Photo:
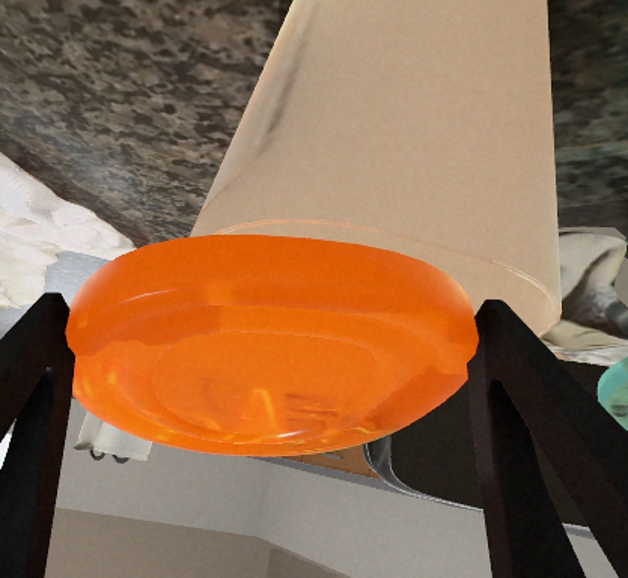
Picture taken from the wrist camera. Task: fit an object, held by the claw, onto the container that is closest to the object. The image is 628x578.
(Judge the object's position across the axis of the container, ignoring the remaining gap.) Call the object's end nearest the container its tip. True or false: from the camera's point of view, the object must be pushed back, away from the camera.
False
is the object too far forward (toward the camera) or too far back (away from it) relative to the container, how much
too far back, 4.1 mm
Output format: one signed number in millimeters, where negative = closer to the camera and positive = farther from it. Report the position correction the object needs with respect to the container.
-4.1
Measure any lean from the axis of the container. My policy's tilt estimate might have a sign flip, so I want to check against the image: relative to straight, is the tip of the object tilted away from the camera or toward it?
The tip is tilted away from the camera.
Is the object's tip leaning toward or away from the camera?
It's leaning away from the camera.
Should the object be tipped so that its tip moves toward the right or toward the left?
Its tip should move toward the right.
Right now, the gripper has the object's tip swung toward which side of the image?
Left
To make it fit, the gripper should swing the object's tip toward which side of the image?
Right
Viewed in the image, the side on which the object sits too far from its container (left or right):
Left
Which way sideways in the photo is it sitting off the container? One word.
left
